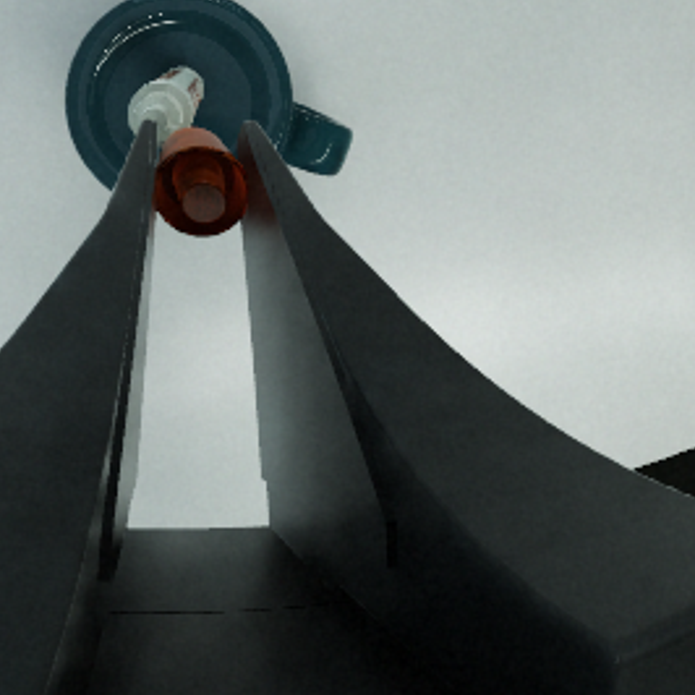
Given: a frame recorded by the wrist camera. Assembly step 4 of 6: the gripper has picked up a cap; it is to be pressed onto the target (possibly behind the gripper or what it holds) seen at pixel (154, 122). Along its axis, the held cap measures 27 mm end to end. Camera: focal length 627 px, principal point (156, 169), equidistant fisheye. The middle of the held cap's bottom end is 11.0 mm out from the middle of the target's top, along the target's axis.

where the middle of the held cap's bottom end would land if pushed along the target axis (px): (193, 149)
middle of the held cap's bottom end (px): (193, 158)

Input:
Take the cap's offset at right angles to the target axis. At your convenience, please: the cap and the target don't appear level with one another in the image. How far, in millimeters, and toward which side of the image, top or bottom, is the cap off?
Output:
Toward the bottom, 6.6 mm

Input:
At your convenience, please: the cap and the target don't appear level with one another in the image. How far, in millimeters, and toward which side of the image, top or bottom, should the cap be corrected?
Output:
Toward the top, 6.6 mm
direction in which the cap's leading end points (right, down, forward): [0.04, -0.34, 0.94]

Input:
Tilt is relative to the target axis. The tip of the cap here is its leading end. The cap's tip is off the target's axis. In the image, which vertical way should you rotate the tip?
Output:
Down

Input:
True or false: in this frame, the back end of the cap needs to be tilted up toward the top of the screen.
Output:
True
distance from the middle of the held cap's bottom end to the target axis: 11.5 mm
